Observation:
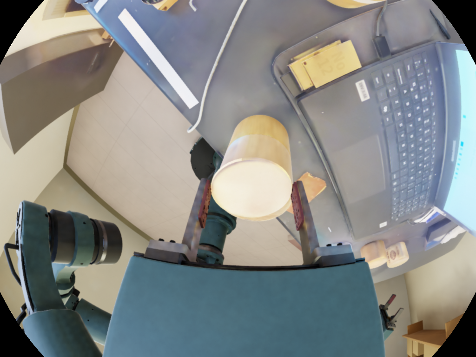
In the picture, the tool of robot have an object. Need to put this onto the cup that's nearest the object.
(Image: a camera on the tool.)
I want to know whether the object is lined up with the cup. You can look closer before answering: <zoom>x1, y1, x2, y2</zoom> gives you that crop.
<zoom>170, 80, 360, 270</zoom>
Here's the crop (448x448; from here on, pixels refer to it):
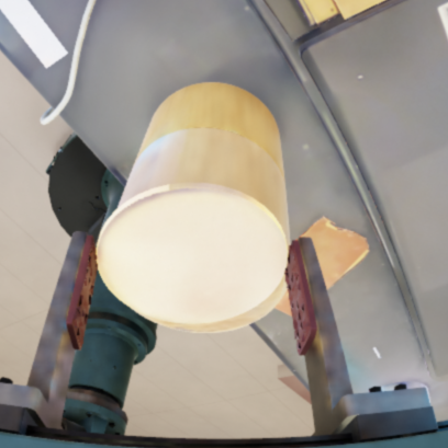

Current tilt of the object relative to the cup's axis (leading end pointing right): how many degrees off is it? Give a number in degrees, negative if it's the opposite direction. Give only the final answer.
-6

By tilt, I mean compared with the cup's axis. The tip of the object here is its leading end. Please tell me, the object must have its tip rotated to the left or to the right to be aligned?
To the right.

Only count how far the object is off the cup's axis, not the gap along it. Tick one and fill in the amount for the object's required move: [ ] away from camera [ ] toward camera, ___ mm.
Away from camera, 25.0 mm

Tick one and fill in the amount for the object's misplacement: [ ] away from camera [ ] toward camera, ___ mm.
Toward camera, 25.0 mm

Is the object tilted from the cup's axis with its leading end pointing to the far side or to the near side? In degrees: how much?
far side, 2 deg

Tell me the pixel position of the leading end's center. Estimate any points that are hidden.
[192, 260]

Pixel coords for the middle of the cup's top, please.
[193, 286]

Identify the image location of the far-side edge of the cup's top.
[185, 333]

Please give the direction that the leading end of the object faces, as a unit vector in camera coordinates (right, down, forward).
[0.05, -0.65, 0.75]

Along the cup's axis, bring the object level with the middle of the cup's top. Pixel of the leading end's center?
[194, 244]
